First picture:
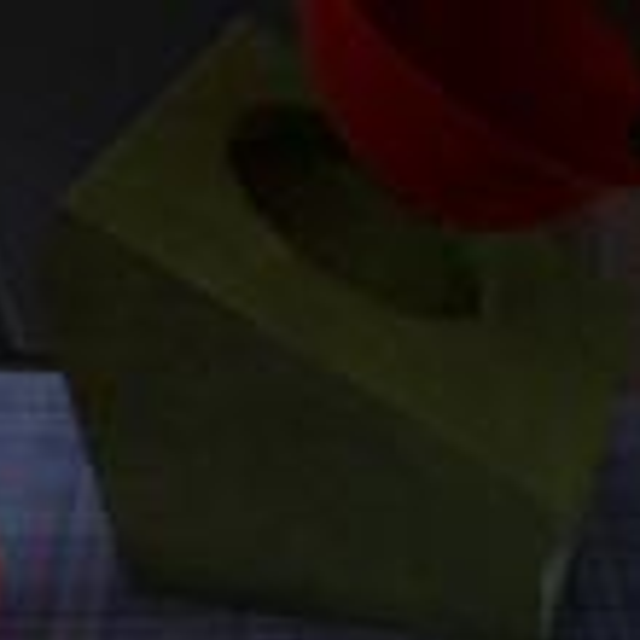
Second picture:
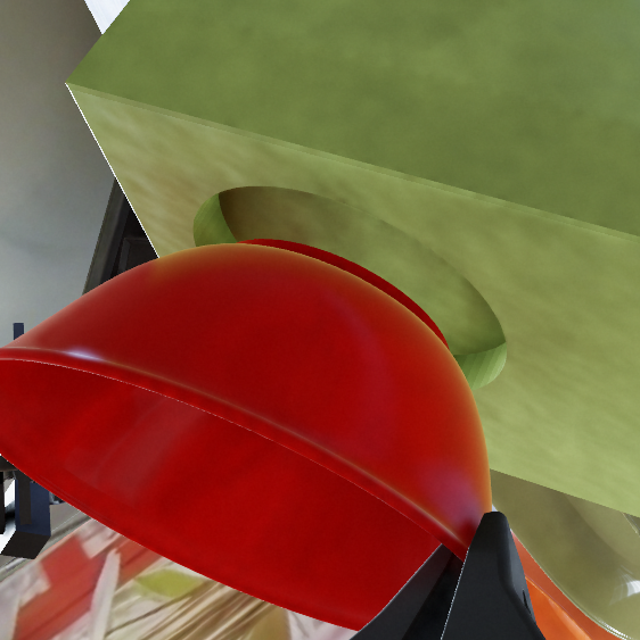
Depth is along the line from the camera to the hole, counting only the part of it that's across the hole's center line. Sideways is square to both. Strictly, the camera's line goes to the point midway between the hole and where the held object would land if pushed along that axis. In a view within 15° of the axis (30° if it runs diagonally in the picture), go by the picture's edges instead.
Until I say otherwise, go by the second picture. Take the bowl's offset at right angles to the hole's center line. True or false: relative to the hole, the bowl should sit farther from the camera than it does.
True

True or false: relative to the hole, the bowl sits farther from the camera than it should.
False

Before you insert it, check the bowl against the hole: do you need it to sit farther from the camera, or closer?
Farther
